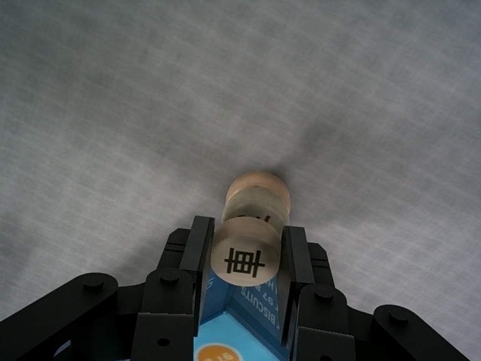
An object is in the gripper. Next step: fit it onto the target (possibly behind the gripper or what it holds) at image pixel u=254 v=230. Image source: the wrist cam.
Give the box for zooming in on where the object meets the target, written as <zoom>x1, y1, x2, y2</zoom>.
<zoom>180, 150, 340, 310</zoom>
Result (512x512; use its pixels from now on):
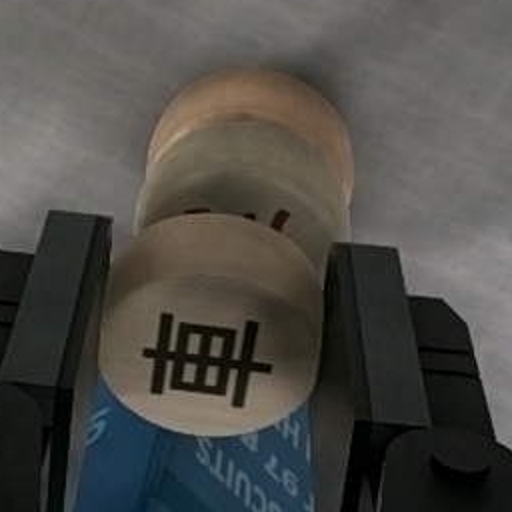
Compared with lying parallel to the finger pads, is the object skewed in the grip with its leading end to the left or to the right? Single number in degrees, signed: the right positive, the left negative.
0
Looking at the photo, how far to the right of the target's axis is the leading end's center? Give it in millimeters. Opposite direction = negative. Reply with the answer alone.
-2
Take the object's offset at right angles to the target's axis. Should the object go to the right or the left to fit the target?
It should go to the right.
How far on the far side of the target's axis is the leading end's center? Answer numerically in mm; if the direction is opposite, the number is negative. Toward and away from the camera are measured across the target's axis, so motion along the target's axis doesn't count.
0
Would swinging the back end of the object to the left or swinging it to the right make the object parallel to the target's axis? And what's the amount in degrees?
left, 3°
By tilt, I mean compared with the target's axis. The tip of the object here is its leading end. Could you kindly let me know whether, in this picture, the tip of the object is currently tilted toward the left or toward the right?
The tip is tilted toward the left.
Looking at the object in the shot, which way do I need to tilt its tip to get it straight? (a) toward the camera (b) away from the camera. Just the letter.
b
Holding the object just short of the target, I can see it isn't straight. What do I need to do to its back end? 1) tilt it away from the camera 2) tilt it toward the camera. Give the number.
2
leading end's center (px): [213, 293]
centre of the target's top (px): [238, 256]
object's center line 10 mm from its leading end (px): [208, 357]
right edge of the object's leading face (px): [323, 307]
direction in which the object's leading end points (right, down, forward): [0.07, -0.58, 0.81]
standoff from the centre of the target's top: 8 mm
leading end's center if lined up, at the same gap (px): [232, 299]
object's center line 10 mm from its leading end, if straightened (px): [204, 354]
